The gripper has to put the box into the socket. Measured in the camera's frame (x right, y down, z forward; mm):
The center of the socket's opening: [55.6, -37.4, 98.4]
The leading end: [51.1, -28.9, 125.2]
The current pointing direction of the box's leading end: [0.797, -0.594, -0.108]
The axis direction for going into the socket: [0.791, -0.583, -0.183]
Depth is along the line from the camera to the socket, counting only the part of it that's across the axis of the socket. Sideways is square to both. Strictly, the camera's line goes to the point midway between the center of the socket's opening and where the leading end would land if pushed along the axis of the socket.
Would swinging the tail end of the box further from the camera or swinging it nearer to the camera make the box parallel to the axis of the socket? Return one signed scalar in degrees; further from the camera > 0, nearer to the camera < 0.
+4
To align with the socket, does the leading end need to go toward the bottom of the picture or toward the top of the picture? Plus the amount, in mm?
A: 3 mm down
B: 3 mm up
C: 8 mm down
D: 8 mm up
B
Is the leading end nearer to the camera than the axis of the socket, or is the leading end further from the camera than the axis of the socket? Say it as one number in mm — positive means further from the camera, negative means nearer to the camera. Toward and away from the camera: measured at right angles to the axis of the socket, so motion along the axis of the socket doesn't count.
+25
